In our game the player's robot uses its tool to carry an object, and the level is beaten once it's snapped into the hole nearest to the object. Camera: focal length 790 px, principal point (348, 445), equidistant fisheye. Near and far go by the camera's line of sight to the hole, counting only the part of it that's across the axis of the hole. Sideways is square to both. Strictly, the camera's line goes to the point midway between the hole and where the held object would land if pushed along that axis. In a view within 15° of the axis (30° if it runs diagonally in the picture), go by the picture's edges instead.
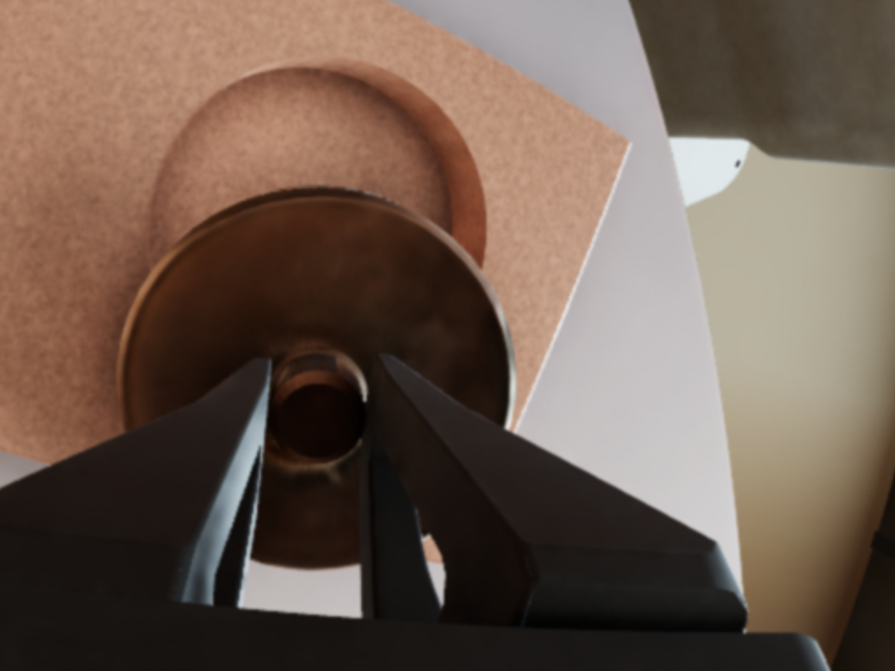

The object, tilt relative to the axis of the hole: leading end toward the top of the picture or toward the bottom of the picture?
up
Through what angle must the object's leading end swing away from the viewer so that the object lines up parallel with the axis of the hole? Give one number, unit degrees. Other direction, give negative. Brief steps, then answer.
Leading end at (316, 373)
20 mm back along its center line: (317, 406)
If it were straight, that would be at (351, 402)
The difference has a component of 26.6 px toward the viewer
At about 5.72 px/mm, that's 26.6 / 5.72 = 4.7 mm
Its tail end leans asin(4.7 / 20) = 14° that way, so its leading end points away from the viewer
Answer: -14
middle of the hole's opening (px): (327, 233)
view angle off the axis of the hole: 18°
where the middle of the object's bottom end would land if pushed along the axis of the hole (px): (299, 359)
